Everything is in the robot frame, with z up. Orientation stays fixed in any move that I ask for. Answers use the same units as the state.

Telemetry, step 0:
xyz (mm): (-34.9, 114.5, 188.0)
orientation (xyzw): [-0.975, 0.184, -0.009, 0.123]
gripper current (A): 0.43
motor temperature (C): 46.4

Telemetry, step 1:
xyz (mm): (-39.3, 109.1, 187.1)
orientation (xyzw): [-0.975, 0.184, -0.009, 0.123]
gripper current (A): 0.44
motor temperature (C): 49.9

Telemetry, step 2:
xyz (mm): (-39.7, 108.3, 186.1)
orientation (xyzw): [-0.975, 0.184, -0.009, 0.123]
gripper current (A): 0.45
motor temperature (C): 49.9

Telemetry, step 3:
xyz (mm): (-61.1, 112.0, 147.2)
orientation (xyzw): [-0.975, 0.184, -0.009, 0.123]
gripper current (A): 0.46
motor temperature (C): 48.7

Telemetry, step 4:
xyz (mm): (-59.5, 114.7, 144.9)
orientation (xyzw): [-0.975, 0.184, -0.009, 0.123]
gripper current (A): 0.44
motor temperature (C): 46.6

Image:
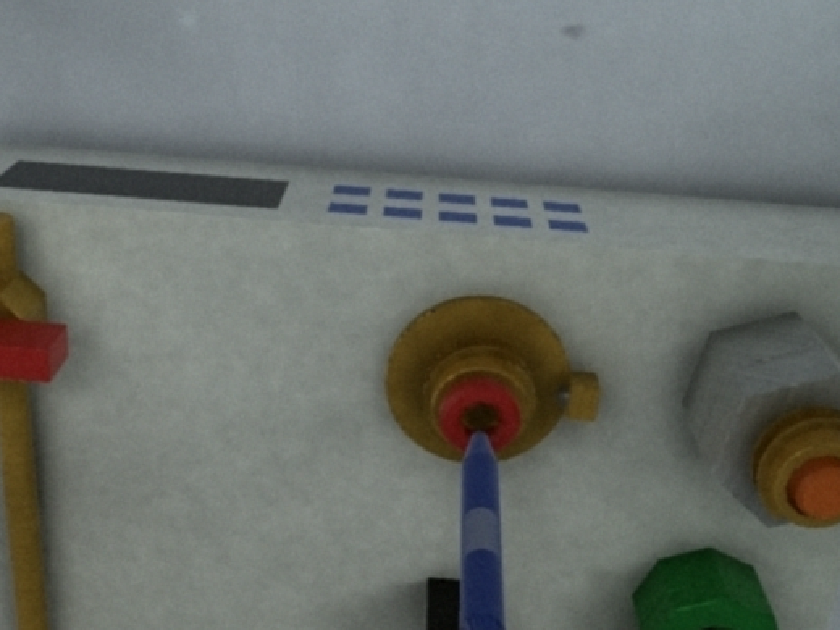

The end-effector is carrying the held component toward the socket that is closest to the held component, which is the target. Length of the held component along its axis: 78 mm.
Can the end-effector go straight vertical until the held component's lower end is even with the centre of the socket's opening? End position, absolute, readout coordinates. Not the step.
(-59.5, 114.7, 136.6)

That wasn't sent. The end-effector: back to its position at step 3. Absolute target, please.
(-61.1, 112.0, 147.2)
